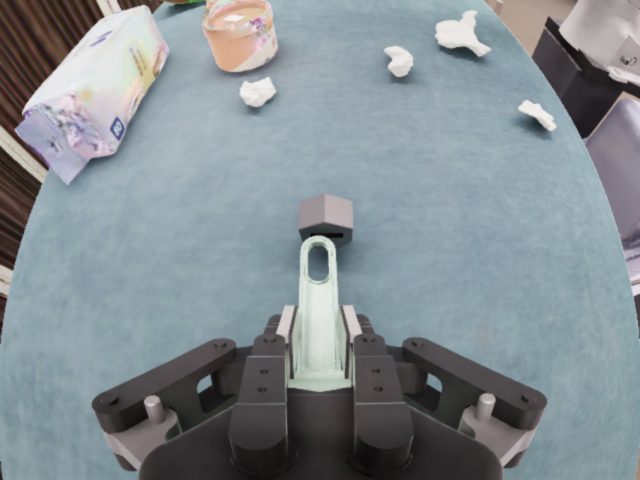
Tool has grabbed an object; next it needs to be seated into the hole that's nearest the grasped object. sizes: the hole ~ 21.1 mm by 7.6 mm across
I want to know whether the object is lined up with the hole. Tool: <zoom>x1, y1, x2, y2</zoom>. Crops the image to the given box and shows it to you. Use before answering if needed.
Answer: <zoom>230, 200, 400, 370</zoom>
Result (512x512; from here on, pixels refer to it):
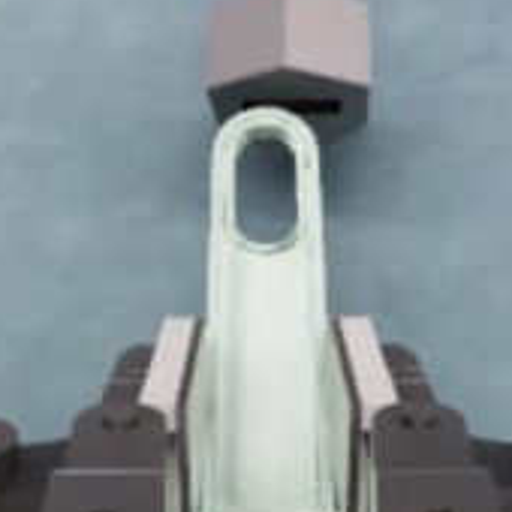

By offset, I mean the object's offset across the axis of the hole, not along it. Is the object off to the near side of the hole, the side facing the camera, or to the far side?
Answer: near

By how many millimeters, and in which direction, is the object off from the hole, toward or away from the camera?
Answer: 5.7 mm toward the camera

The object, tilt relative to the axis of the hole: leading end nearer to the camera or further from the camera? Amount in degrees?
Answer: further, 6 degrees

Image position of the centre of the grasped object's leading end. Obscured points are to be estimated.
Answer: (265, 113)

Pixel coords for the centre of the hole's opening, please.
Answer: (289, 107)

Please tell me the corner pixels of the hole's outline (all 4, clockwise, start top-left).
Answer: (237, 100), (340, 98), (340, 113), (241, 115)

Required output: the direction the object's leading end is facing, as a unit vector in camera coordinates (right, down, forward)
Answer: [-0.01, -0.88, 0.48]

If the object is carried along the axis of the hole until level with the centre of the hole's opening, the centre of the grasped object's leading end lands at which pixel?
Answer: (265, 95)
